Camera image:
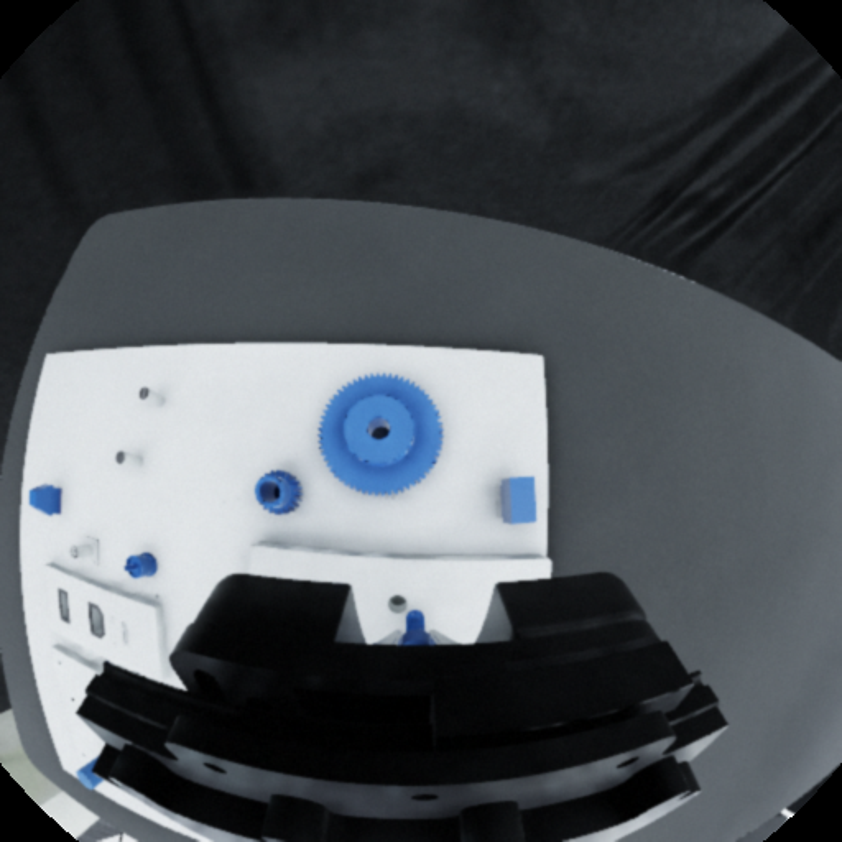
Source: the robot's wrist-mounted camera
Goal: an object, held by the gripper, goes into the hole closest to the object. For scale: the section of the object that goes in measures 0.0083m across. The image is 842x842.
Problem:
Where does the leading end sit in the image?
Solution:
(415, 616)
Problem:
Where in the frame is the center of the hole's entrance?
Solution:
(397, 604)
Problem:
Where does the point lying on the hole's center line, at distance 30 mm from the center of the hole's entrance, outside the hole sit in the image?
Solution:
(395, 623)
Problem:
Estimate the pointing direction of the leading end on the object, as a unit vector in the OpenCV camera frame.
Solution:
[-0.03, -0.04, 1.00]
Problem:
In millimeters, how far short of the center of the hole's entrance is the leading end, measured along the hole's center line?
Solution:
Hard to tell at this size: about 0 to 6 mm. A closer look would settle it.
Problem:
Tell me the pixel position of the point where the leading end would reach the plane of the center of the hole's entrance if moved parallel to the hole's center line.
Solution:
(415, 615)
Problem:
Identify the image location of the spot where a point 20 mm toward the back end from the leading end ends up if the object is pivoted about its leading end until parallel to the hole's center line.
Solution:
(416, 629)
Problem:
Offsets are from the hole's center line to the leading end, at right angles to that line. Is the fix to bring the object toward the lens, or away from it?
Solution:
Toward the lens, 5 mm.
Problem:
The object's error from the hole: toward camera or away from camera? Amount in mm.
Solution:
Away from camera, 5 mm.
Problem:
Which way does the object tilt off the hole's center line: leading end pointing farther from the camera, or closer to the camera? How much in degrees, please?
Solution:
closer, 15°
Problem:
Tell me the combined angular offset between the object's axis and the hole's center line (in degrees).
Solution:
15°
